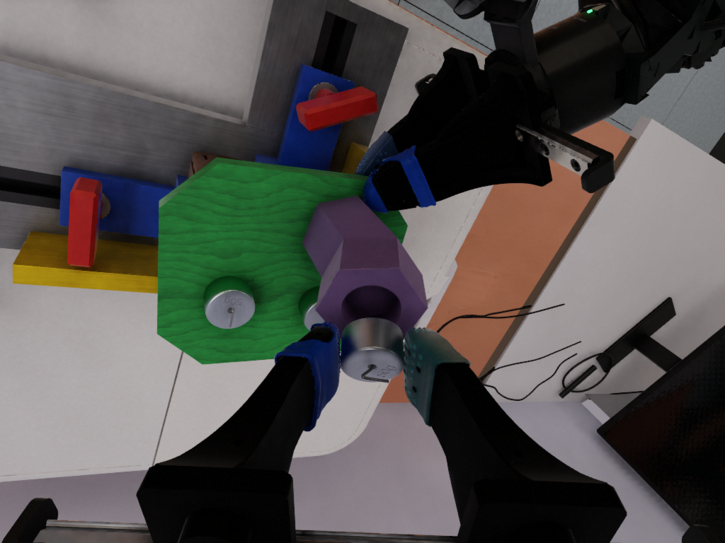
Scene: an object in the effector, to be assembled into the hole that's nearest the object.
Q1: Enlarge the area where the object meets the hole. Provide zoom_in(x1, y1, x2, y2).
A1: zoom_in(290, 240, 460, 410)
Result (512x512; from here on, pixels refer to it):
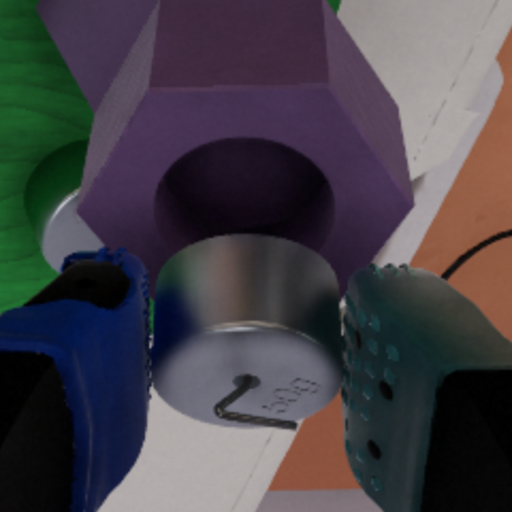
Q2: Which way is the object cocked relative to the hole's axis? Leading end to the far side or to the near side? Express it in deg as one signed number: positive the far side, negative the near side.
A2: -13.3
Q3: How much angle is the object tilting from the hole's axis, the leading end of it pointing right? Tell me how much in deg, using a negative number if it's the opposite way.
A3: -0.2
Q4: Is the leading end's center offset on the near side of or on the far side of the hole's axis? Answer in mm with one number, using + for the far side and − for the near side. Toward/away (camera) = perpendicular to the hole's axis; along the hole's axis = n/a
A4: +4.6
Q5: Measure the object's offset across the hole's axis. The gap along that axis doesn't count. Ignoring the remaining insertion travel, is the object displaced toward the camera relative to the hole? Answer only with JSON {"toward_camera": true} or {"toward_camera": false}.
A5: {"toward_camera": false}
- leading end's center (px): [247, 286]
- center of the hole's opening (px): [244, 211]
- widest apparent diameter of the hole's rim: 182 px
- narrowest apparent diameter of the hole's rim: 142 px
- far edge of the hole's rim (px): [243, 280]
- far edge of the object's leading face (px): [246, 336]
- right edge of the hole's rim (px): [335, 212]
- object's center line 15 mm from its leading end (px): [246, 383]
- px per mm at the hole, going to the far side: 5.6
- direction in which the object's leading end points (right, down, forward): [0.02, -0.72, 0.69]
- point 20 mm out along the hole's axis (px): [242, 309]
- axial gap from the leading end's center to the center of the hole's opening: 10.4 mm
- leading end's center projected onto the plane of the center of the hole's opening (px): [247, 237]
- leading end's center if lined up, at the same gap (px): [243, 260]
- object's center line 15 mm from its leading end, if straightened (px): [246, 366]
